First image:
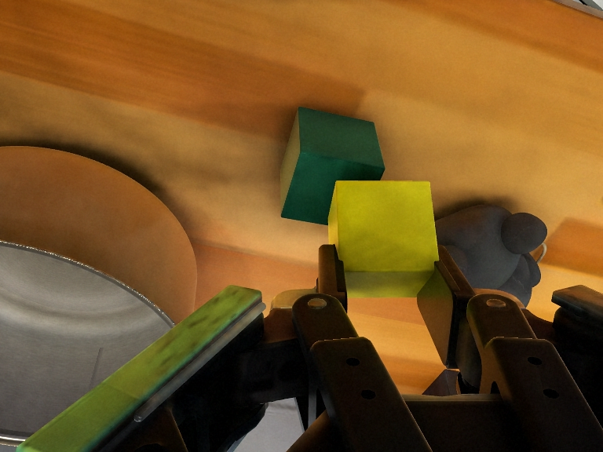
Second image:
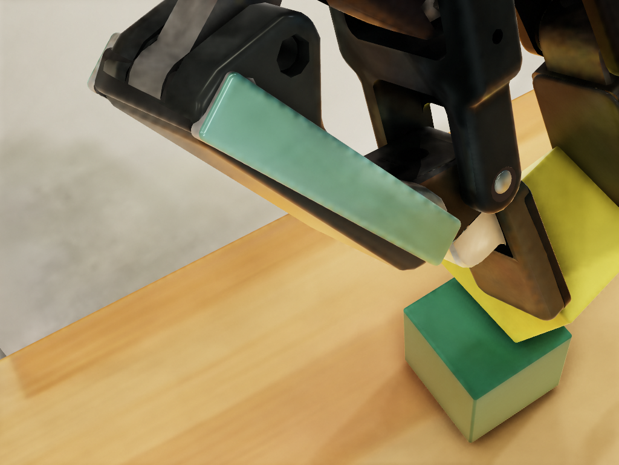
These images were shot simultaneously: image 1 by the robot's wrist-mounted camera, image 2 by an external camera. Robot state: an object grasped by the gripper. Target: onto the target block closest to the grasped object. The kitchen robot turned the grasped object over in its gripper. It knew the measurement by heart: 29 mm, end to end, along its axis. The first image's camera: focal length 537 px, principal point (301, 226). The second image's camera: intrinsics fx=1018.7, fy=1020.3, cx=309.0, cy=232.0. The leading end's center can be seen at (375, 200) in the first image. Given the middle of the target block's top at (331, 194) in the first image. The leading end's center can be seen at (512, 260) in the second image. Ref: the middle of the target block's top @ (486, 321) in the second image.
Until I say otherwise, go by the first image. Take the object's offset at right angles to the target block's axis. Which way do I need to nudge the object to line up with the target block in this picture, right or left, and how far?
Left, 14.2 mm

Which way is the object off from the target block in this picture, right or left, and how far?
Right, 14.2 mm

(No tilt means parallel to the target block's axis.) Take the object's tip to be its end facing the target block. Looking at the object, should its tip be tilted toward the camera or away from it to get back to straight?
away

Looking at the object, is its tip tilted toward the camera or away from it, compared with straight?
toward

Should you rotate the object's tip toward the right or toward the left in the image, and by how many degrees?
Toward the left, 5°

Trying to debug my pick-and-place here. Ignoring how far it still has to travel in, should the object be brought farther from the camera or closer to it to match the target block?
Farther

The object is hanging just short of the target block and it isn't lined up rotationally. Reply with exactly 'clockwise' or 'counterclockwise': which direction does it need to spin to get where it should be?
clockwise

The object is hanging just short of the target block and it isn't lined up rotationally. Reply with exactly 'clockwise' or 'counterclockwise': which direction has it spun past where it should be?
counterclockwise

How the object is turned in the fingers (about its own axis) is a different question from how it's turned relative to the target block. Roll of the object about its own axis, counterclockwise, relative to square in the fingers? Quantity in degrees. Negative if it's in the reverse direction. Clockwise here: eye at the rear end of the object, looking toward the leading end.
-1
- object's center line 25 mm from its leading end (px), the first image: (380, 272)
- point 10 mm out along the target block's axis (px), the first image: (333, 213)
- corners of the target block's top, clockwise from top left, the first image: (300, 151), (386, 168), (358, 231), (279, 218)
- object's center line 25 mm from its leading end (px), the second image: (558, 234)
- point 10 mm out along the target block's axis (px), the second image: (488, 302)
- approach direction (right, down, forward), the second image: [0.09, 0.53, 0.84]
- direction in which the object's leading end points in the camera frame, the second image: [-0.21, 0.25, 0.95]
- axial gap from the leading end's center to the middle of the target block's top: 0.0075 m
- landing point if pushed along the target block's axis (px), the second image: (510, 275)
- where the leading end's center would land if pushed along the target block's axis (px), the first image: (372, 185)

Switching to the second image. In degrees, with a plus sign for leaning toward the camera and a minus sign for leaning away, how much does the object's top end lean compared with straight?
+14°

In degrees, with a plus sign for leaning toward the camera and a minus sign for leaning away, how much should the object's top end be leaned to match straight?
-14°
